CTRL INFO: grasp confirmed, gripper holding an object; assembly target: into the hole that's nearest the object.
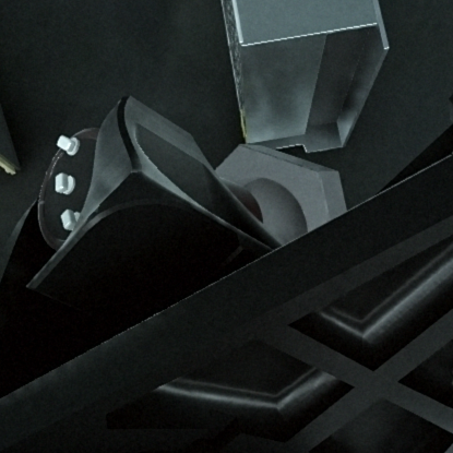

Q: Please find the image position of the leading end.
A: (223, 236)
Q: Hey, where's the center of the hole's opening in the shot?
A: (255, 232)
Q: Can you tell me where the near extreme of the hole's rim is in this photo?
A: (306, 223)
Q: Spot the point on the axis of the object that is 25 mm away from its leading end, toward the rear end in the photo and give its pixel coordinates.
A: (156, 214)
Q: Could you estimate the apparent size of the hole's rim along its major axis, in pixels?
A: 111
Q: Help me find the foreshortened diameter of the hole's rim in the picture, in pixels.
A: 99
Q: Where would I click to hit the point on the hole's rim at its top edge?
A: (246, 177)
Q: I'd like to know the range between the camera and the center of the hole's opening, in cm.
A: 21.6 cm
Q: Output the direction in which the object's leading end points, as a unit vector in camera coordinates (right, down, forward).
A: [0.67, 0.30, 0.68]
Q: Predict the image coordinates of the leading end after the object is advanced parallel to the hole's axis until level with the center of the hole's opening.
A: (265, 228)
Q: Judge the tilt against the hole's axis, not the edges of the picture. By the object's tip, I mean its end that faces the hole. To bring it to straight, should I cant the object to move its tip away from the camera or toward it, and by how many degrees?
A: Tip away from the camera, 12°
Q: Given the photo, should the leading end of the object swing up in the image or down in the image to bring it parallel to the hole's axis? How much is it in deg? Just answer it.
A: 18° up
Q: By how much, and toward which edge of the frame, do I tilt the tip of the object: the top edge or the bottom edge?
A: 18° toward the top edge
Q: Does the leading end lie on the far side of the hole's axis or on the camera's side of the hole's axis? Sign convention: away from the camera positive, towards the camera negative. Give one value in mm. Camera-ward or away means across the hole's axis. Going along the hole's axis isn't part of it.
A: -3
